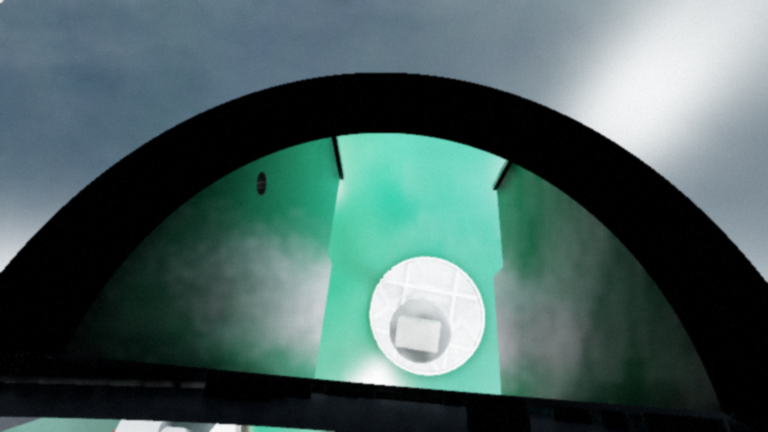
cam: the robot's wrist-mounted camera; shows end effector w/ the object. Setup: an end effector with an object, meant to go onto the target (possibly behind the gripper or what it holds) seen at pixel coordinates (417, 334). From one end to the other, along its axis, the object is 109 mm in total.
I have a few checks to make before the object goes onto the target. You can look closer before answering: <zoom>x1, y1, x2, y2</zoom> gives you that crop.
<zoom>240, 72, 600, 432</zoom>
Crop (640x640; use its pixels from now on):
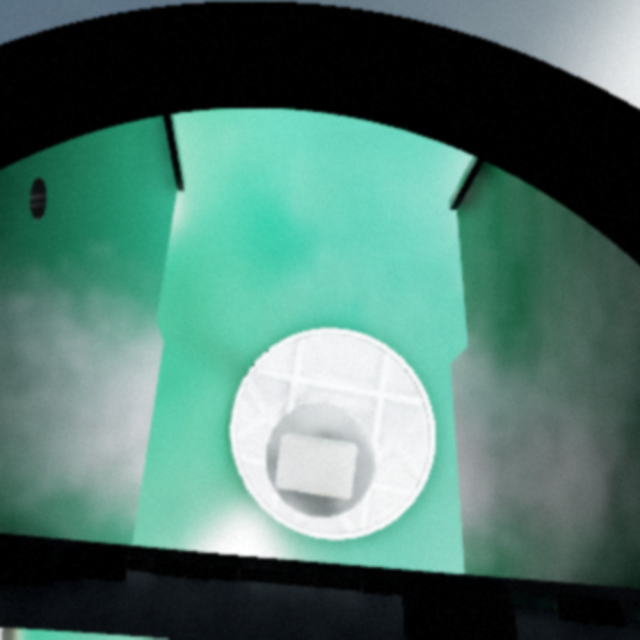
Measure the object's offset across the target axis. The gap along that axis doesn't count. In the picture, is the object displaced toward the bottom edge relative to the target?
No
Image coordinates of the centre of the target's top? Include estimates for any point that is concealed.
(315, 467)
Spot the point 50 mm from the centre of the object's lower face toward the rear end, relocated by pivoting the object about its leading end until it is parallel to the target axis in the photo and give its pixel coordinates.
(283, 510)
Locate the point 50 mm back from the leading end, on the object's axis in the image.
(331, 389)
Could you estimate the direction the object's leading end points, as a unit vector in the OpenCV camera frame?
[0.00, 0.46, 0.89]
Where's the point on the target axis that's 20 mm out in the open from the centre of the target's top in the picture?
(314, 478)
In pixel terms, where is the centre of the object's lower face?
(301, 459)
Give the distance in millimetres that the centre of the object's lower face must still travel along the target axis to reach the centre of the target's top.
Unclear from nearly end-on: about 25 to 42 mm. A look from the side would help.
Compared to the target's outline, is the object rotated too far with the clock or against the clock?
against
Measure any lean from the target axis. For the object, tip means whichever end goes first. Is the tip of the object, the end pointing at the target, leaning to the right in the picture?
No
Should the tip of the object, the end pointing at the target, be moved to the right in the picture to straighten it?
Yes
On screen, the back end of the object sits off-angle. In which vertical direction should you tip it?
Down
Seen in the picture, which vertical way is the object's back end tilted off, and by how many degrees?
Up, 15°
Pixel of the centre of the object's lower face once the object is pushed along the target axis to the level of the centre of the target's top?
(306, 444)
